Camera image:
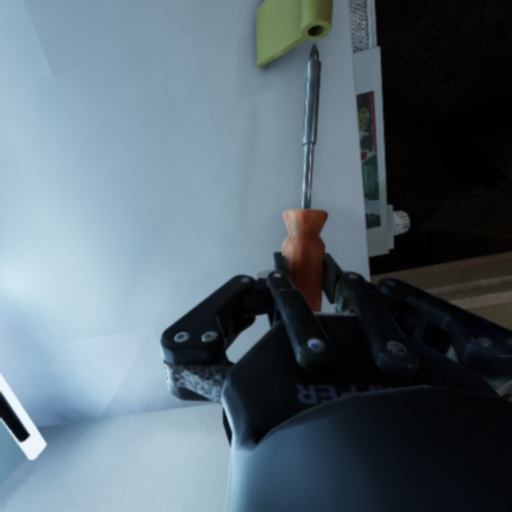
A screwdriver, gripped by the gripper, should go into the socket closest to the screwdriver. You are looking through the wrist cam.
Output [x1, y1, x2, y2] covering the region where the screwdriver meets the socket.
[270, 0, 370, 100]
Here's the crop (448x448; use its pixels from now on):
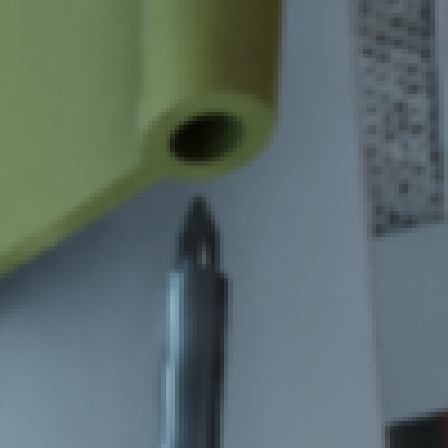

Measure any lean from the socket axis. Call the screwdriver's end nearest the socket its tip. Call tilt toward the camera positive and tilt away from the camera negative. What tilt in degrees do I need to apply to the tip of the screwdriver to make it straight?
+7°

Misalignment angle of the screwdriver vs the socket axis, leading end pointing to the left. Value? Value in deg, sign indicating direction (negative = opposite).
0

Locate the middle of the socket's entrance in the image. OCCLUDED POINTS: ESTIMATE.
(206,138)

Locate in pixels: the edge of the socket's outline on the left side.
(169,145)

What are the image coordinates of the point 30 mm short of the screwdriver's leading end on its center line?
(186,434)

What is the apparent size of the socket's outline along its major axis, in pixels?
77 px

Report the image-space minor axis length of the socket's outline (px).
47 px

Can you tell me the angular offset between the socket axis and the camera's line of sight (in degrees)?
62°

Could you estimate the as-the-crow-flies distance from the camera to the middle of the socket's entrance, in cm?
19.8 cm

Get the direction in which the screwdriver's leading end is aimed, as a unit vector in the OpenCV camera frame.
[0.02, -0.99, -0.16]

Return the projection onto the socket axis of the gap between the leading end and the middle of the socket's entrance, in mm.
6.4 mm

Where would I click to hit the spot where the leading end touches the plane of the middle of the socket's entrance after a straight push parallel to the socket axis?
(202,141)

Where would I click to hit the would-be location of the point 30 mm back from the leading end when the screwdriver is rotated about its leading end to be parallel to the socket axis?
(187,446)

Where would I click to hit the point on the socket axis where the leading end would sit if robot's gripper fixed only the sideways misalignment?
(204,195)
